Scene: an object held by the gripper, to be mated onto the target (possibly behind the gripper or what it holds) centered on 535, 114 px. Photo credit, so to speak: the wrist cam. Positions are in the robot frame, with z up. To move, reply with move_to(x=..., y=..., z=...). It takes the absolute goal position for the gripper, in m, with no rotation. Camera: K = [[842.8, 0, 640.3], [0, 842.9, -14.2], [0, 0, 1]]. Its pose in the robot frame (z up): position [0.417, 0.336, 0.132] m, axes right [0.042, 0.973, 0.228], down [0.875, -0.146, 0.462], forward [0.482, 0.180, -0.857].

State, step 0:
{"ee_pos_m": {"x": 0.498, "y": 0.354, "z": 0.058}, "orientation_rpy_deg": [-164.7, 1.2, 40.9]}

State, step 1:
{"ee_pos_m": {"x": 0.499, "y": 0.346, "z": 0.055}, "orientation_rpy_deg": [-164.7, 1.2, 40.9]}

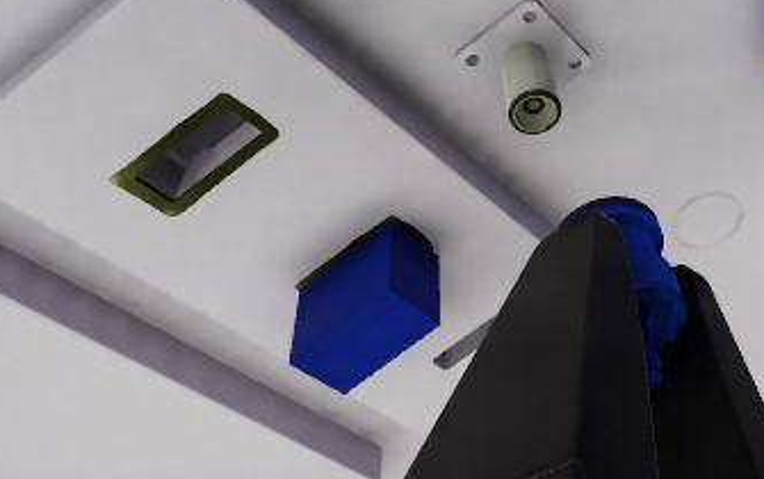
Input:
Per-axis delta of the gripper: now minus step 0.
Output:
{"x": 0.001, "y": -0.008, "z": -0.003}
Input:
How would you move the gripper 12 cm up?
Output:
move_to(x=0.499, y=0.346, z=0.175)
